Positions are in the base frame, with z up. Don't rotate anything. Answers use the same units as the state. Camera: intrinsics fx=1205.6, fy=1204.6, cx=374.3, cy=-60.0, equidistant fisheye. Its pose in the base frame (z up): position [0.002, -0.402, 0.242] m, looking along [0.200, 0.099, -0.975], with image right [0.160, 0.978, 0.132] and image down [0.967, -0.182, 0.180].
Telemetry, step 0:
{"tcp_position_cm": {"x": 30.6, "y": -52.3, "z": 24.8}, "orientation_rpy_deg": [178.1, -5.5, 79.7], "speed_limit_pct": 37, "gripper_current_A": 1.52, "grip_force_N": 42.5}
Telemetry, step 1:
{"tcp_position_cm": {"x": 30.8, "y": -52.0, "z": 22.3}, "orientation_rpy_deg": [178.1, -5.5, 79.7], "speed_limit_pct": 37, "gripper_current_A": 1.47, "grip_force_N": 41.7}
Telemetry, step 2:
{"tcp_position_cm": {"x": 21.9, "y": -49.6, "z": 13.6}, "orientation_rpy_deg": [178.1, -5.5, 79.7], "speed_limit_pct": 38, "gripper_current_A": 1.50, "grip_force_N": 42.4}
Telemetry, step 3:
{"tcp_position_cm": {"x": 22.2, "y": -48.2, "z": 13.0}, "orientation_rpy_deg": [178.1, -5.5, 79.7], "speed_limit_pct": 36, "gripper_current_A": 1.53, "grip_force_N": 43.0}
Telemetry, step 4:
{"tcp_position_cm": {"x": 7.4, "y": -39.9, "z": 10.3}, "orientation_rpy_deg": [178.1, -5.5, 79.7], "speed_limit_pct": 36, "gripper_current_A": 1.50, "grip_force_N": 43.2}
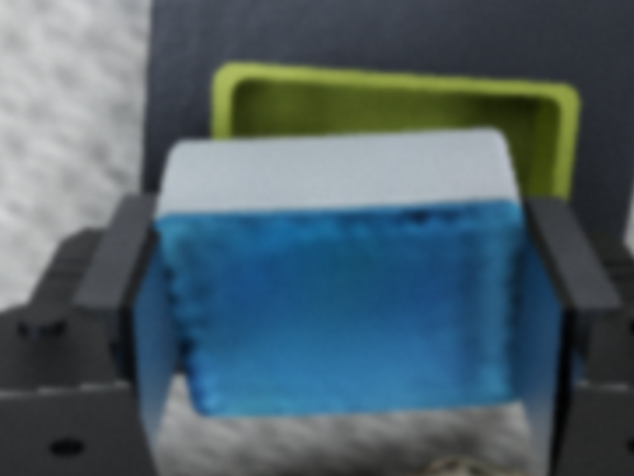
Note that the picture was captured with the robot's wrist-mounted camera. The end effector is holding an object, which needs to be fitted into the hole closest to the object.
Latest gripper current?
1.50 A
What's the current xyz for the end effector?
{"x": 7.4, "y": -39.9, "z": 10.3}
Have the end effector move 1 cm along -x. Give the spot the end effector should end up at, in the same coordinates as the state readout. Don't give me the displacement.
{"x": 6.4, "y": -39.9, "z": 10.3}
